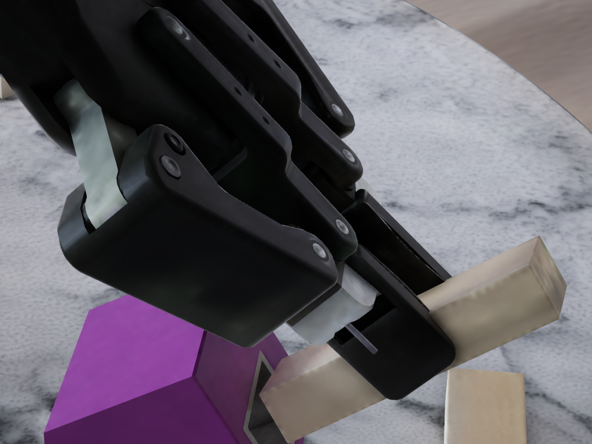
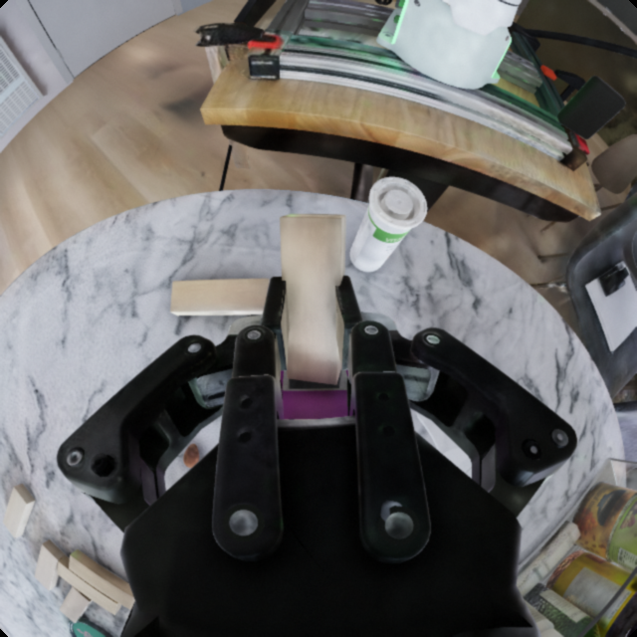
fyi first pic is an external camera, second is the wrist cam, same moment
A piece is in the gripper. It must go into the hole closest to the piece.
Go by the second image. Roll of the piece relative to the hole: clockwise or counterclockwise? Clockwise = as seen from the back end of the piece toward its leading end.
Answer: clockwise

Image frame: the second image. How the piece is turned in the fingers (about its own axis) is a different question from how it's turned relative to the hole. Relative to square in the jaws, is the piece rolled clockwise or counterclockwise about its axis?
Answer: clockwise

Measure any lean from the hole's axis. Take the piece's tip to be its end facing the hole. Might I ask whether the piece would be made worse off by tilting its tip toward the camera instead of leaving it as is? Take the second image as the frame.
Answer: No

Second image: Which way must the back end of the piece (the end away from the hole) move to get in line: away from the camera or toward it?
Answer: Away from the camera

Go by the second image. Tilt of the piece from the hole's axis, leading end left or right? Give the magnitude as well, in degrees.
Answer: 1° right

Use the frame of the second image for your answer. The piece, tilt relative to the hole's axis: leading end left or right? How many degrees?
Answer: 1° right

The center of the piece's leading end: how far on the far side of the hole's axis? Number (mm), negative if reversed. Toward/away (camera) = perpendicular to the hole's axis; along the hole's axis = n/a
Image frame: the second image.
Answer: -3.7

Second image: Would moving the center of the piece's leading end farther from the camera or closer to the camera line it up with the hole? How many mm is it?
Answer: 3.7 mm farther

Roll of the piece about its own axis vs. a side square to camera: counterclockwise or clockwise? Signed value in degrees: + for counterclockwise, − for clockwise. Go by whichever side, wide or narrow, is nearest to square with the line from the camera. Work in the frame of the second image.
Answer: -13

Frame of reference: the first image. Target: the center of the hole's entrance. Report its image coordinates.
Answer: (272, 419)

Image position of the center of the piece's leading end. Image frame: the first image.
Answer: (284, 400)

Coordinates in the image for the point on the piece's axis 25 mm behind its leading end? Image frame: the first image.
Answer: (369, 360)

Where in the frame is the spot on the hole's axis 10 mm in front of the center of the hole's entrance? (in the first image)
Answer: (307, 407)

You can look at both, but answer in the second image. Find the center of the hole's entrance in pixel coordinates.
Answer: (315, 378)

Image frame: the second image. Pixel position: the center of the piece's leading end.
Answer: (314, 373)

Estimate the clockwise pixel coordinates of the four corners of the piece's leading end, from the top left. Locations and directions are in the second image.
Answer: (295, 362), (341, 368), (336, 385), (286, 378)

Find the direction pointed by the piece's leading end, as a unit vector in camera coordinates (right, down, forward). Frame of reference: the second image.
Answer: [0.00, 0.91, 0.41]

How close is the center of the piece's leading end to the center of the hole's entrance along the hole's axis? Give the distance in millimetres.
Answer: 5.2 mm

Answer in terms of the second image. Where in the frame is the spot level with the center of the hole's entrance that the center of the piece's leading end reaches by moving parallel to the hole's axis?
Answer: (314, 382)

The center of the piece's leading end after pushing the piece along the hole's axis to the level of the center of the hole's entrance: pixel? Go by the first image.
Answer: (266, 407)
